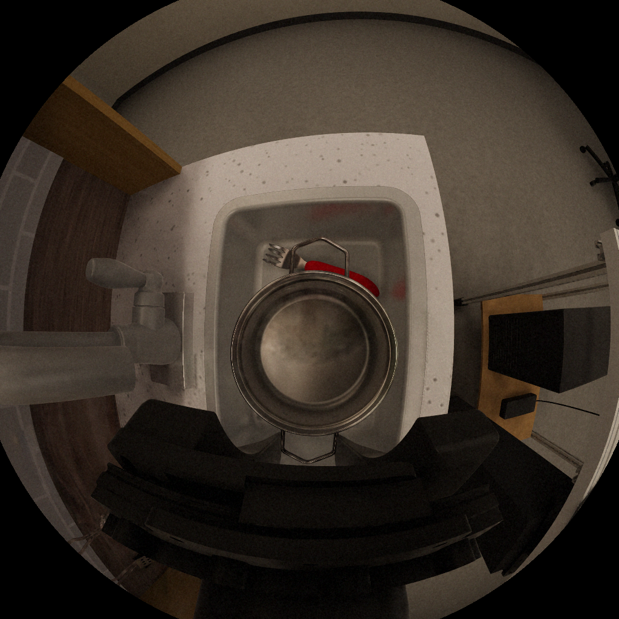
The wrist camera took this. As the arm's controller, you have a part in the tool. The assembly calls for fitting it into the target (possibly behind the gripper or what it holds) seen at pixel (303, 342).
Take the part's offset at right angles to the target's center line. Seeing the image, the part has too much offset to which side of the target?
The right
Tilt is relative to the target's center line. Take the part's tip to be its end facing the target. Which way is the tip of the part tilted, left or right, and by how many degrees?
Left, 10 degrees
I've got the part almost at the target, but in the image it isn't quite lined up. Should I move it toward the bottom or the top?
top
